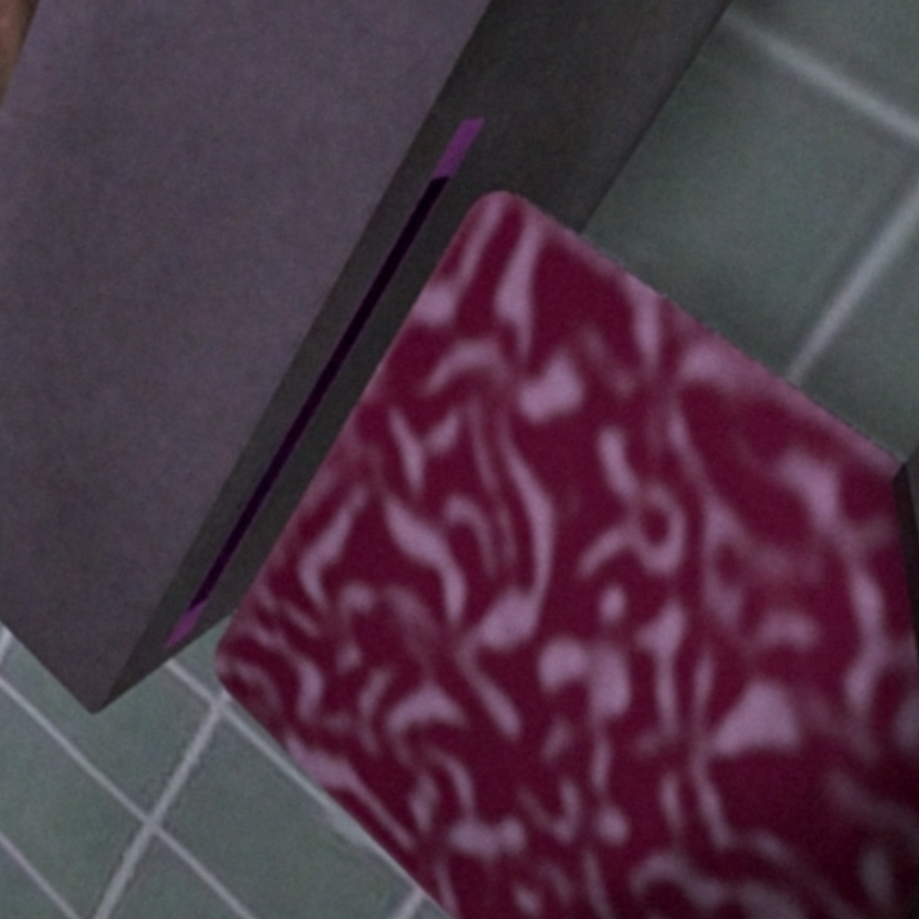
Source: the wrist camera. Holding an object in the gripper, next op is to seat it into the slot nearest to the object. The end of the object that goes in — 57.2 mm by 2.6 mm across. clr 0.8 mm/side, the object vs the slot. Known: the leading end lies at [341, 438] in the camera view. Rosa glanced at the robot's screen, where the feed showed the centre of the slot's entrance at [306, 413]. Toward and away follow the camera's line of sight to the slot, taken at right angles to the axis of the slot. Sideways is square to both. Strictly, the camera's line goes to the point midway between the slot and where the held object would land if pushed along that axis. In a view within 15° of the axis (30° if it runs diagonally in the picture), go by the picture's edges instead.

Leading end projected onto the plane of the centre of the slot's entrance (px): [290, 394]
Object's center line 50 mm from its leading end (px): [811, 841]
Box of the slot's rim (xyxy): [184, 172, 452, 615]
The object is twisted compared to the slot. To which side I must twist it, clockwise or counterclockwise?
Counterclockwise
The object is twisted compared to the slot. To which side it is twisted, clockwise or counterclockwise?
Clockwise
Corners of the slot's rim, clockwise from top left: [431, 179], [452, 172], [207, 598], [184, 615]
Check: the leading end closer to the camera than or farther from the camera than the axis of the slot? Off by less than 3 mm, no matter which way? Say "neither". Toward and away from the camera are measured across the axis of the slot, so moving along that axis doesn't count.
Closer
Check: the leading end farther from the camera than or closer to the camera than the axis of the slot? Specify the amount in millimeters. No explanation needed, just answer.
Closer, 8.7 mm
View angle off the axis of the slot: 75 degrees
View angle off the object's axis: 71 degrees
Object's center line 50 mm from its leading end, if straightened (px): [803, 834]
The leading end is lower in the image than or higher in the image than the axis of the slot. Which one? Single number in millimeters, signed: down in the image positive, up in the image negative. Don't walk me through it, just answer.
-0.4
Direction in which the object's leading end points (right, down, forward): [-0.73, -0.56, 0.39]
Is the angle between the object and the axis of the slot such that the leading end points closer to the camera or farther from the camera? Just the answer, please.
Farther
